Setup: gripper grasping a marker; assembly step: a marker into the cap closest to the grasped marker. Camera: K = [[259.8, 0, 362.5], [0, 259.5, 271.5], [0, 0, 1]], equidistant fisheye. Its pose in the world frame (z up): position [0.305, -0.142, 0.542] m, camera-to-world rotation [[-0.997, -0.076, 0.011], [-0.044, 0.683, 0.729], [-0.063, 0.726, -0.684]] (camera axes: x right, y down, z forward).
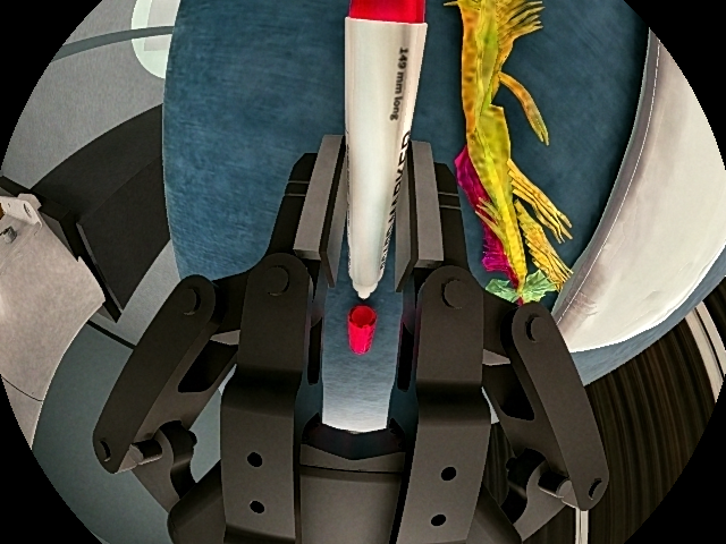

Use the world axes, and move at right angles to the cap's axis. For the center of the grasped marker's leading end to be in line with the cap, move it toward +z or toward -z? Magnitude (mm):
+z, 2.8 mm

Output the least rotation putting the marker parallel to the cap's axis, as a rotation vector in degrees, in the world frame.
[14, 0, 0]

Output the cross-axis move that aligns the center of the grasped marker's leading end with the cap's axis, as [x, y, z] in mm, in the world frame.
[-0.1, 0.0, 2.8]

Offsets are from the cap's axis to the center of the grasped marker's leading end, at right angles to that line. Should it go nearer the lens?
Yes

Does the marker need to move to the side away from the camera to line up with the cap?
No

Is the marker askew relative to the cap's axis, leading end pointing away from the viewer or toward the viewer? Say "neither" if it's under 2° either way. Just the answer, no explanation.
away

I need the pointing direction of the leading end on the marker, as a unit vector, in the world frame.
[0.00, 0.97, -0.25]

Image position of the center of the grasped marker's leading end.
(363, 298)

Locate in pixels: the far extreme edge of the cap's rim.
(362, 307)

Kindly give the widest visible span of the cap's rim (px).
21 px

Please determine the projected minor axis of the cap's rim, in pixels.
18 px

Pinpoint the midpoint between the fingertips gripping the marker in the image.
(374, 176)

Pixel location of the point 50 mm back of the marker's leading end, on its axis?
(367, 248)

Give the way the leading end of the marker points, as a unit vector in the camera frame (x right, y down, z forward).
[-0.03, 0.48, 0.87]

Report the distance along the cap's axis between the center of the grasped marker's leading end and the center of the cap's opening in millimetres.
14.3 mm

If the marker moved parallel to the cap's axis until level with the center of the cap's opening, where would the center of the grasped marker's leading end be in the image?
(362, 312)

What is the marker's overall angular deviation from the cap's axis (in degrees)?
14°
